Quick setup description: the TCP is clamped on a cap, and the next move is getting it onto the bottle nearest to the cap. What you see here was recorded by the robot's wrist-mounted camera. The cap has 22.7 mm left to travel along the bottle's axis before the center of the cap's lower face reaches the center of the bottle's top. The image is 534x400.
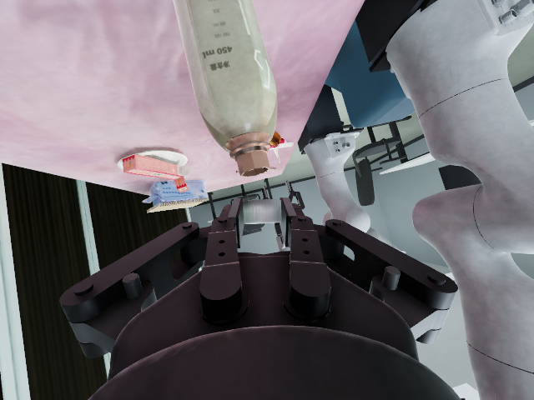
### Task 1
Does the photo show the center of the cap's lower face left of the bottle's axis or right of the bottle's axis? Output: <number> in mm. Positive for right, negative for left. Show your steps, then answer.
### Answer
Leading end at (262, 201), bottle at (255, 172)
Gap along the axis ≈ 22.7 mm
Pushed straight on, it lands at (255, 172)
Its miss has a component of 0.5 px left
Scale that way ≈ 1.32 px/mm
Offset = 0.5 / 1.32 = 0.4 mm
=> -0.4
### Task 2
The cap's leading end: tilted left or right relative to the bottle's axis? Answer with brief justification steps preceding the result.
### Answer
Leading end at (262, 201)
10 mm back along its center line: (262, 214)
If it were straight, that would be at (265, 214)
The difference has a component of 2.7 px left
At about 1.34 px/mm, that's 2.7 / 1.34 = 2.0 mm
Its tail end leans asin(2.0 / 10) = 12° that way, so its leading end points right
=> right
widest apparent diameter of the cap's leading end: 38 px
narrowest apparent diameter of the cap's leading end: 4 px
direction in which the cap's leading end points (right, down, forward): [-0.04, -0.99, 0.10]
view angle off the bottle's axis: 76°
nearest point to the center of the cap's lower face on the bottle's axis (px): (262, 201)
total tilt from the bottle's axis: 12°
